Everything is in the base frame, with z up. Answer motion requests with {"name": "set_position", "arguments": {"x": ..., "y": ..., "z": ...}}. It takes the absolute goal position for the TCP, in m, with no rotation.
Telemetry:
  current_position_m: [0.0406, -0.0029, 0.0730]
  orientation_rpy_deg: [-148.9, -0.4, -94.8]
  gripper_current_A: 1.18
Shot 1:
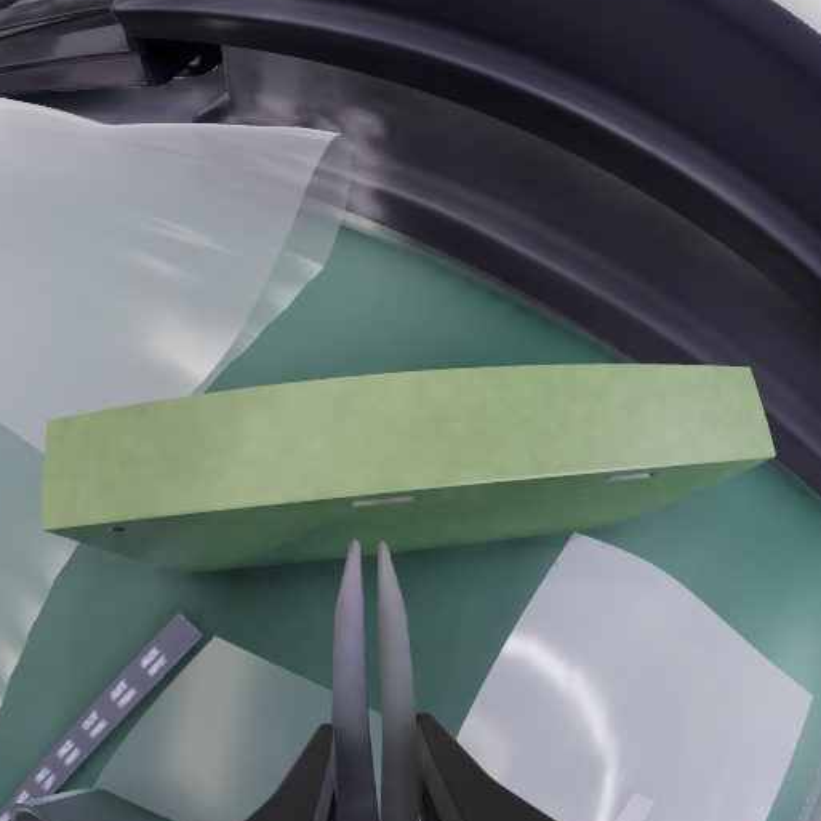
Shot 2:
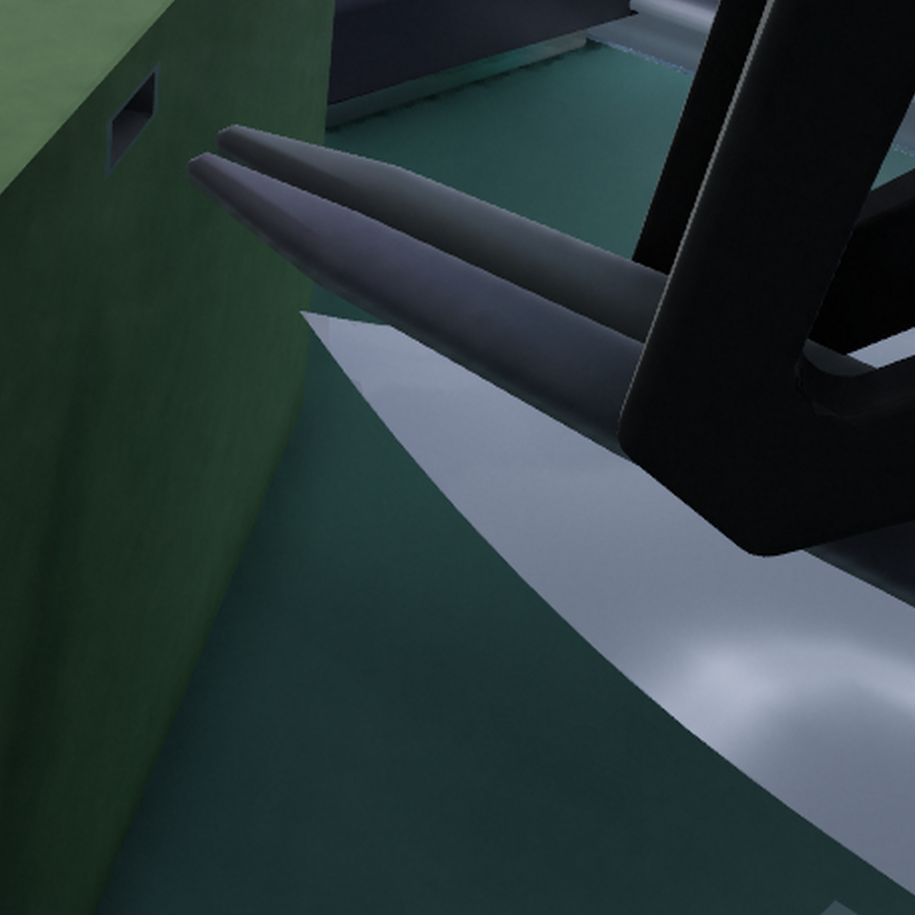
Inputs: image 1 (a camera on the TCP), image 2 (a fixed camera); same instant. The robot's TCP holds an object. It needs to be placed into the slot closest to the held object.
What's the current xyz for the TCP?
[0.0406, -0.0029, 0.0730]
